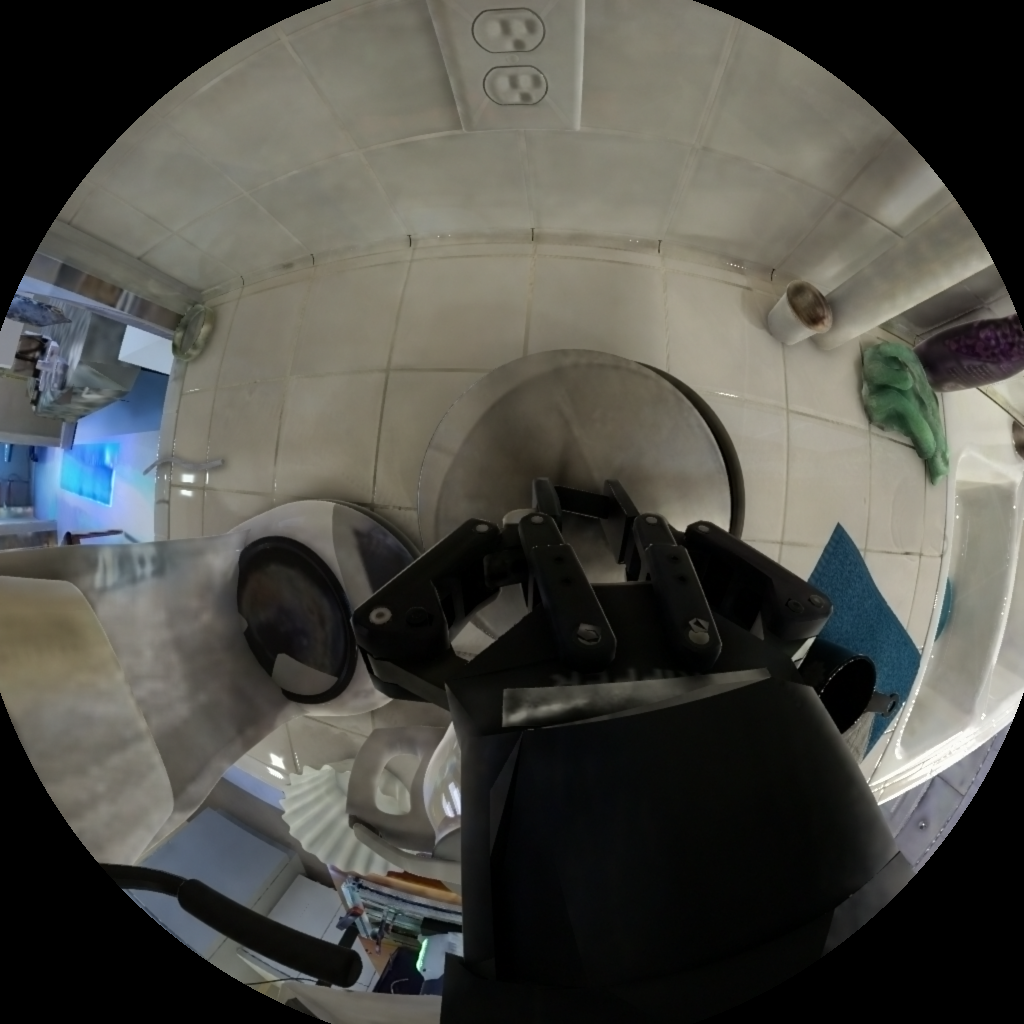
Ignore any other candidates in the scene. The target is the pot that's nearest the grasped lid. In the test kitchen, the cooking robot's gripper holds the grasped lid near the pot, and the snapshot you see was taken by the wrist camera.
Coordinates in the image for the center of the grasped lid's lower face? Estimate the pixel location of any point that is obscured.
(576, 504)

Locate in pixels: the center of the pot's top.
(613, 503)

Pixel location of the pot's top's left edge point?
(461, 503)

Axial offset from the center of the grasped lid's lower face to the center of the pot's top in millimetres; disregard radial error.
Can't tell exactly when looking along the axis: roughly 0 to 20 mm. A look from the side would settle it.

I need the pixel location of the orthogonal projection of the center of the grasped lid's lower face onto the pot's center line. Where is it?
(617, 503)

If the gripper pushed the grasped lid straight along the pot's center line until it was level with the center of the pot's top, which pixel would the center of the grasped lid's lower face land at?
(575, 504)

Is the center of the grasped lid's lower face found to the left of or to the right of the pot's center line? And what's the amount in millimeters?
Left, 21.7 mm
